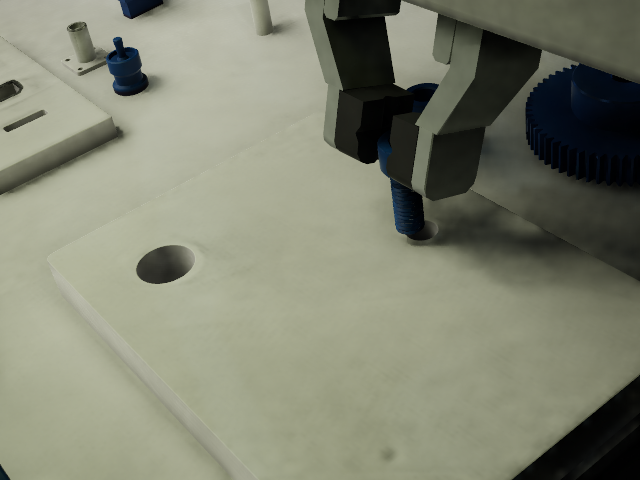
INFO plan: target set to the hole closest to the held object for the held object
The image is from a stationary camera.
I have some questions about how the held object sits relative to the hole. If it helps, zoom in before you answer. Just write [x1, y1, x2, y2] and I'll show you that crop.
[350, 170, 460, 280]
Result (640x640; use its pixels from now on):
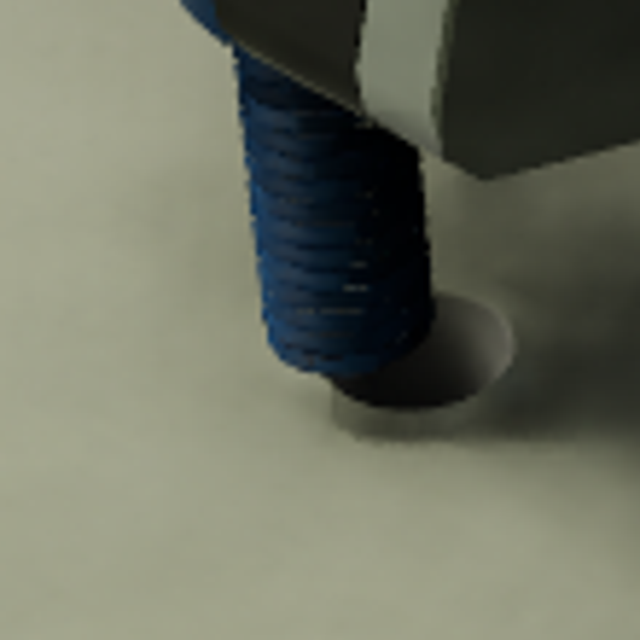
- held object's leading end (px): (349, 323)
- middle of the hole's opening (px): (417, 348)
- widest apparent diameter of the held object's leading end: 172 px
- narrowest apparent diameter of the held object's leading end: 106 px
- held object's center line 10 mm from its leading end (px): (332, 153)
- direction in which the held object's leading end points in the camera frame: [0.14, 0.77, 0.62]
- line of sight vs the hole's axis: 52 degrees
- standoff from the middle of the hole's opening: 4.3 mm
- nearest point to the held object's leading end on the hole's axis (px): (409, 277)
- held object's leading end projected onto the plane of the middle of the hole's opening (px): (357, 393)

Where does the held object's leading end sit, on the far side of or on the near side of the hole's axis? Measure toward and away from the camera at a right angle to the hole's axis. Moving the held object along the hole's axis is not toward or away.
near side

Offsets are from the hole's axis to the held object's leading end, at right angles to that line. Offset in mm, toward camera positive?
3.0 mm

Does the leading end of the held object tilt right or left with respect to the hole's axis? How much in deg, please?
0 degrees
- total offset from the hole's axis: 4.3 mm
